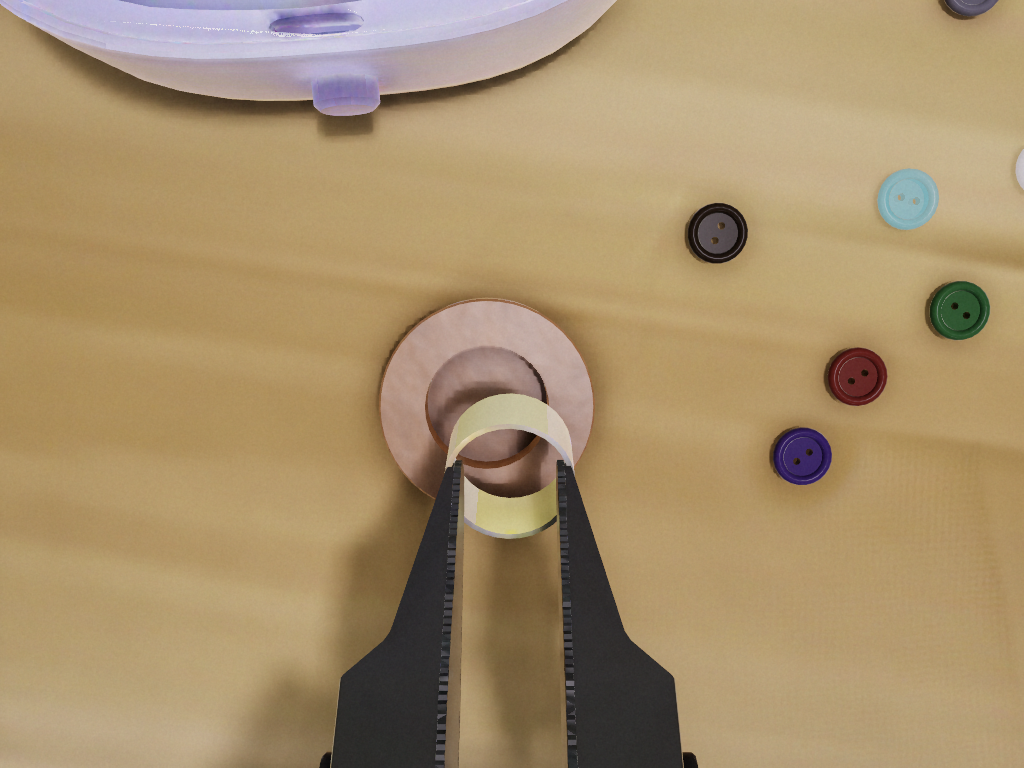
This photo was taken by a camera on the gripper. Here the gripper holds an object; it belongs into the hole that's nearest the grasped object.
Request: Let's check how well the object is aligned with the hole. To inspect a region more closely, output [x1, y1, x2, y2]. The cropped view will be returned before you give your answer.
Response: [340, 320, 630, 610]
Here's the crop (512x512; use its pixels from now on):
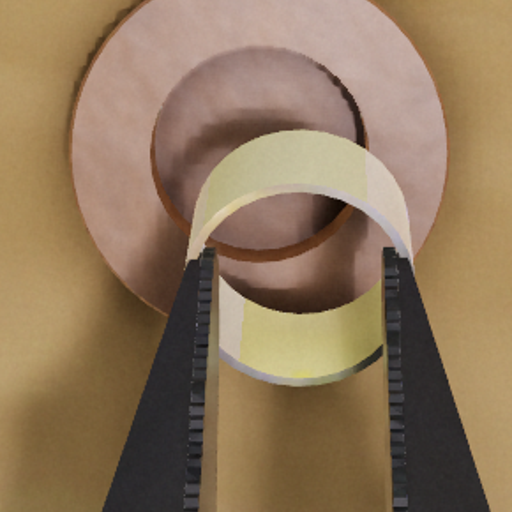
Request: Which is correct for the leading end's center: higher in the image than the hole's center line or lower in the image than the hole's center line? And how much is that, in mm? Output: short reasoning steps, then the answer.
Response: Leading end at (301, 228), hole at (259, 155)
Gap along the axis ≈ 17.0 mm
Pushed straight in, it lands at (297, 196)
Its miss has a component of 41.9 px down in the image
Scale that way ≈ 9.72 px/mm
Offset = 41.9 / 9.72 = 4.3 mm
Answer: 4.3 mm lower
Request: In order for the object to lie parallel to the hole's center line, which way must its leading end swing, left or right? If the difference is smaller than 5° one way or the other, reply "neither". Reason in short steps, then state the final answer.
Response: Leading end at (301, 228)
10 mm back along its center line: (299, 282)
If it were straight, that would be at (303, 250)
The difference has a component of 4.1 px left
At about 11.8 px/mm, that's 4.1 / 11.8 = 0.3 mm
Its back end leans asin(0.3 / 10) = 2° that way, so its leading end points right
Answer: neither
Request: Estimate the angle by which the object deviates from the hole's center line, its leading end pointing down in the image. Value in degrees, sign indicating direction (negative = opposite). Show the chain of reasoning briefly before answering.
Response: Leading end at (301, 228)
10 mm back along its center line: (299, 282)
If it were straight, that would be at (303, 250)
The difference has a component of 33.1 px down in the image
At about 11.59 px/mm, that's 33.1 / 11.59 = 2.9 mm
Its back end leans asin(2.9 / 10) = 17° that way, so its leading end points up in the image
Answer: -17
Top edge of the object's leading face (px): (300, 129)
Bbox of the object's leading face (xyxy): [194, 130, 408, 321]
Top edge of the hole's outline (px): (259, 45)
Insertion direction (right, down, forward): [-0.02, -0.11, 0.99]
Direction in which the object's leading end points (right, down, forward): [0.01, -0.39, 0.92]
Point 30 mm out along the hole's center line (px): (257, 206)
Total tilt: 17°
